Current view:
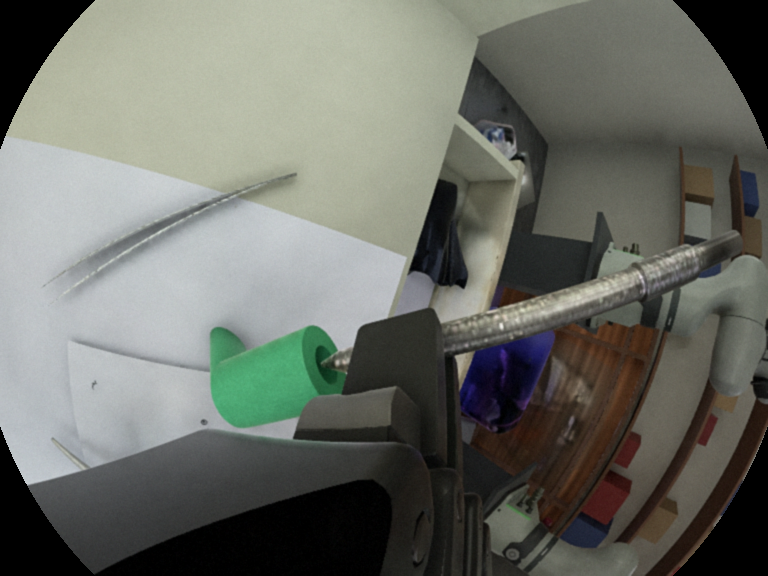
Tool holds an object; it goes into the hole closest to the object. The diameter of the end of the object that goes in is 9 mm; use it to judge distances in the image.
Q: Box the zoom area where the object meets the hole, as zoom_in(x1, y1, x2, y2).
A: zoom_in(270, 320, 370, 420)
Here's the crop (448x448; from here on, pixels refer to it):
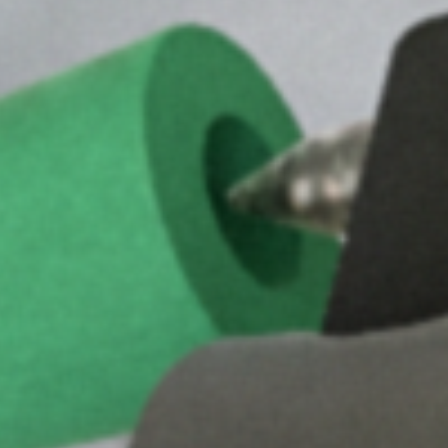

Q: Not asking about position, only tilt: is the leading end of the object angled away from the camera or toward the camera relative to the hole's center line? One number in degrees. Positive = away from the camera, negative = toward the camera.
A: +7

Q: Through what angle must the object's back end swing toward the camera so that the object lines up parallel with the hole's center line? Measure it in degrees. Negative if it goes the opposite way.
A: -7

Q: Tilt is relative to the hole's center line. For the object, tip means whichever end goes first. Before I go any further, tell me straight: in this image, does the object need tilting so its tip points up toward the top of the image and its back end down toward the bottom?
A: No

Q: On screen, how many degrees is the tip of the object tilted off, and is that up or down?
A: 8°, up

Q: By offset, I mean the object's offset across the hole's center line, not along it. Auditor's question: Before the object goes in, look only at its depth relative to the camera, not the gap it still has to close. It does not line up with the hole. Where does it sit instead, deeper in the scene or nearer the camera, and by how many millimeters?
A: Nearer the camera, 8.9 mm
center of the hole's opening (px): [254, 201]
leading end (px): [231, 200]
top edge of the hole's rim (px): [223, 113]
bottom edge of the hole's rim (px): [287, 288]
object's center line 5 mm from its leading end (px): [291, 190]
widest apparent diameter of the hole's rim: 186 px
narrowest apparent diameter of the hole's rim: 80 px
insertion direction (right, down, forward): [-0.91, 0.38, 0.16]
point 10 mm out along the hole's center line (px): [368, 161]
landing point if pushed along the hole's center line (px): [200, 211]
